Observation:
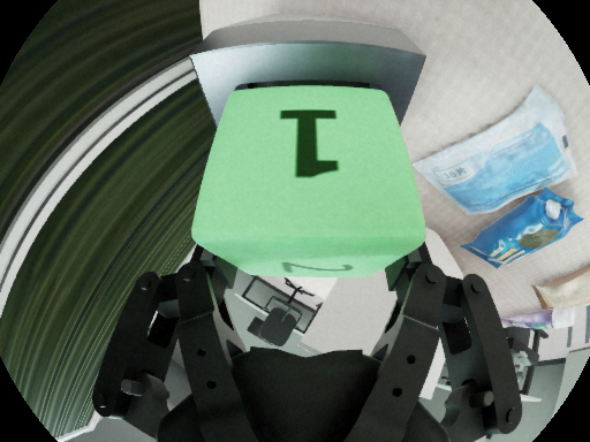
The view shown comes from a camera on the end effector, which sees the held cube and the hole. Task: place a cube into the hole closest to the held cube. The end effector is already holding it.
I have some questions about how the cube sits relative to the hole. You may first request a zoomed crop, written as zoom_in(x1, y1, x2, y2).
zoom_in(150, 0, 480, 330)
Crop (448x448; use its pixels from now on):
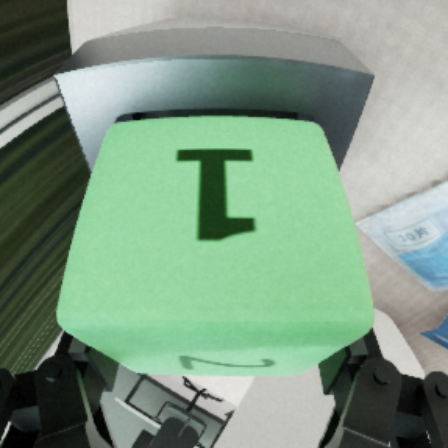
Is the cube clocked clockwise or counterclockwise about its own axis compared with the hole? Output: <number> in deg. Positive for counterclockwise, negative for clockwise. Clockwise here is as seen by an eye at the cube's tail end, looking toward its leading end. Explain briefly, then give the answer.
Across its leading end, its midline runs from (131, 188) to (304, 188)
Matched to the hole, that would run from (131, 187) to (304, 189)
So it's rolled about 1° counterclockwise
Answer: 1
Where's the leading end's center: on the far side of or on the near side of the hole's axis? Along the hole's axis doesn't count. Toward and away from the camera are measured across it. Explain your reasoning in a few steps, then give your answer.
Leading end at (218, 185), hole at (218, 182)
Gap along the axis ≈ 5.1 mm
Pushed straight in, it lands at (217, 176)
Its miss has a component of 5.3 px to the near side
Scale that way ≈ 1.69 px/mm
Offset = 5.3 / 1.69 = 3.1 mm
Answer: Near side
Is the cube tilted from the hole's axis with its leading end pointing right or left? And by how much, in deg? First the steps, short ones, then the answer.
Leading end at (218, 185)
50 mm back along its center line: (218, 299)
If it were straight, that would be at (221, 296)
The difference has a component of 2.9 px left
At about 3.1 px/mm, that's 2.9 / 3.1 = 0.9 mm
Its tail end leans asin(0.9 / 50) = 1° that way, so its leading end points right
Answer: Right, 1°
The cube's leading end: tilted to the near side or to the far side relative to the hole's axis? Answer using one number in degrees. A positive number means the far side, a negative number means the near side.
-2
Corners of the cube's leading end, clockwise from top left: (109, 121), (325, 121), (288, 234), (146, 233)
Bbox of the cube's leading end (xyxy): [109, 121, 325, 234]
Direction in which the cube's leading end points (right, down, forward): [0.03, -0.93, 0.37]
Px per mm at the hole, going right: 2.4
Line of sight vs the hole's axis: 44°
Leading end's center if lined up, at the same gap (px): (219, 190)
